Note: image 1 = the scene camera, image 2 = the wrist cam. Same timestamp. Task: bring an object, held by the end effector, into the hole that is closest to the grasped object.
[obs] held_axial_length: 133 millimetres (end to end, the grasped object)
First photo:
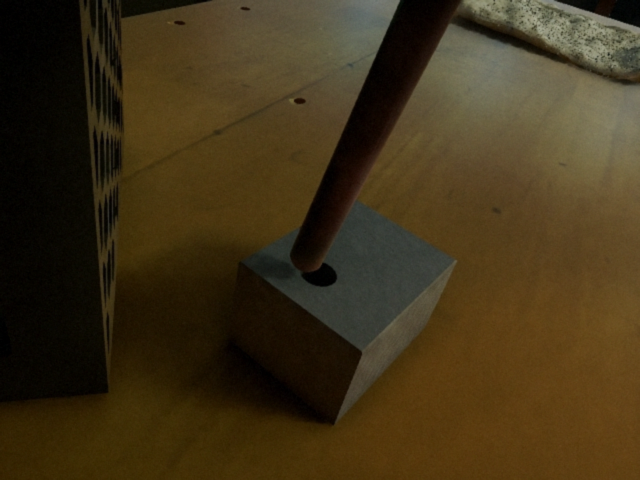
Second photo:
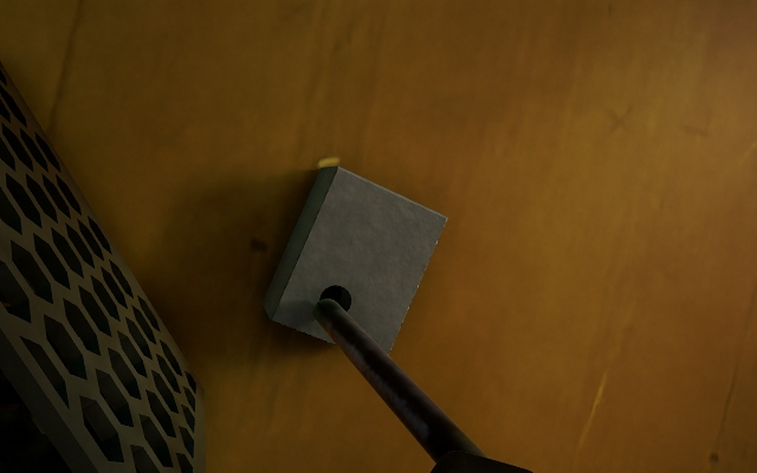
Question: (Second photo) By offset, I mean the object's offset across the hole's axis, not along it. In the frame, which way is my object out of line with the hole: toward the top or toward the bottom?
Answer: bottom
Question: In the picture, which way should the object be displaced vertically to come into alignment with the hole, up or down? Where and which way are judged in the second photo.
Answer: Up
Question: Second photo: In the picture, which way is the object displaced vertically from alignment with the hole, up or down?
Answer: Down
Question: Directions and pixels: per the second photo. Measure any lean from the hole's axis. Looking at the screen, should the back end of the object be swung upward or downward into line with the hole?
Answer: upward
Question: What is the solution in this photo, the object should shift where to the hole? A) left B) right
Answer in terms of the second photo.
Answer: B
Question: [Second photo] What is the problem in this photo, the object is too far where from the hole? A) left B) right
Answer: A
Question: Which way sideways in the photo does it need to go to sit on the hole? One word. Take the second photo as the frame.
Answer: right
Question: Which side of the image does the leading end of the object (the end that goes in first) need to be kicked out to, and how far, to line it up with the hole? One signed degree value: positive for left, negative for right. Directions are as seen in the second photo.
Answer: -8.5°
